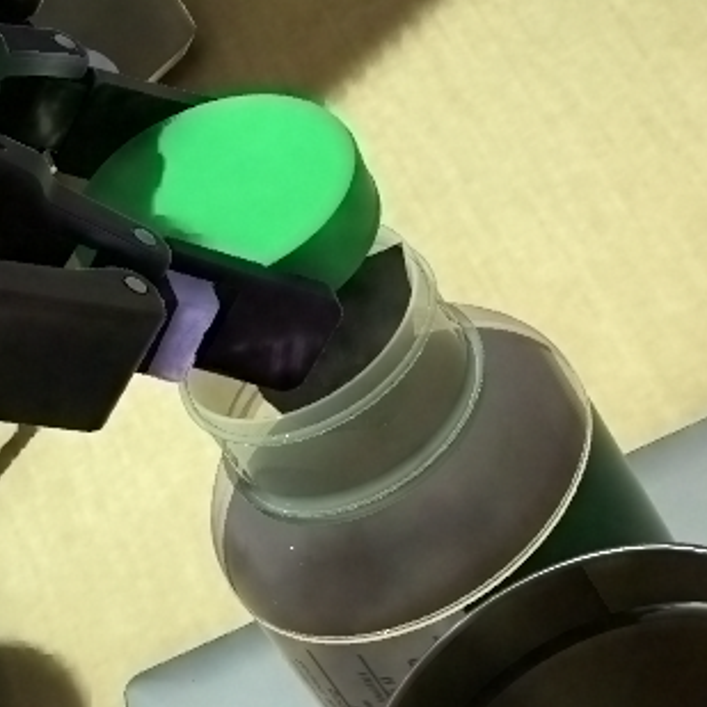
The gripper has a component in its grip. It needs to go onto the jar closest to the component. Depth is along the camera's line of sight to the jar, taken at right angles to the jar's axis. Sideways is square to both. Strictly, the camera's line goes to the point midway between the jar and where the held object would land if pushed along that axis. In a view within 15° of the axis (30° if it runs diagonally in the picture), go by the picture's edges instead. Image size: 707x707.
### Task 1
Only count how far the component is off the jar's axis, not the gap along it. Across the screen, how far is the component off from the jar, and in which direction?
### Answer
1.6 mm to the left
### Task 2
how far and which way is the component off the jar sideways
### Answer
1.6 mm left
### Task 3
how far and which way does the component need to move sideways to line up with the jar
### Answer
1.6 mm right
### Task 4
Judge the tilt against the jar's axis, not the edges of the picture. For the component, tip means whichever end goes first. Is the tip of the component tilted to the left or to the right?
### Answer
The tip is tilted to the left.
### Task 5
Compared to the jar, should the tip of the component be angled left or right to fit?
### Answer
Right.
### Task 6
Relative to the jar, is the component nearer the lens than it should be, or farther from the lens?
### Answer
Farther
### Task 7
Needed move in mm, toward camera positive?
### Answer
21.9 mm
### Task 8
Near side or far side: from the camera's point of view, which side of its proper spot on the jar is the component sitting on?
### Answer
Far side
